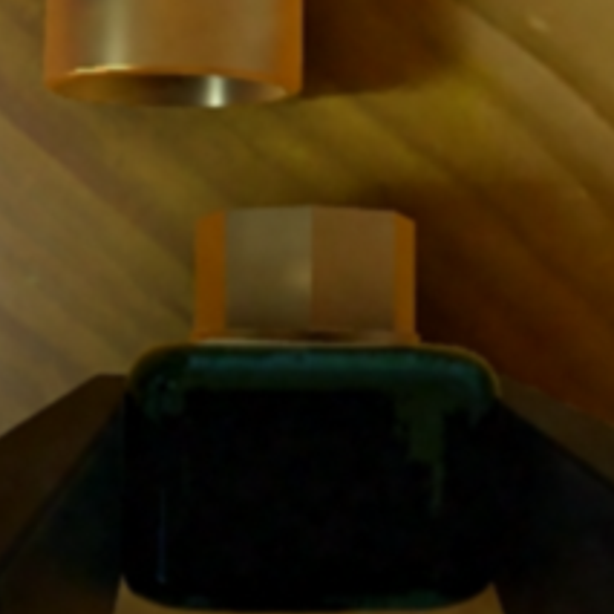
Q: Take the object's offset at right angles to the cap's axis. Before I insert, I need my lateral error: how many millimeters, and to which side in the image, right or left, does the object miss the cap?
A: 16 mm, right
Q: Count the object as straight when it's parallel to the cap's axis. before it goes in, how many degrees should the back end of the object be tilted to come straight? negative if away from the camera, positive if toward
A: -8°
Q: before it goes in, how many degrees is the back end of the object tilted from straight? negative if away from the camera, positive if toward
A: +8°
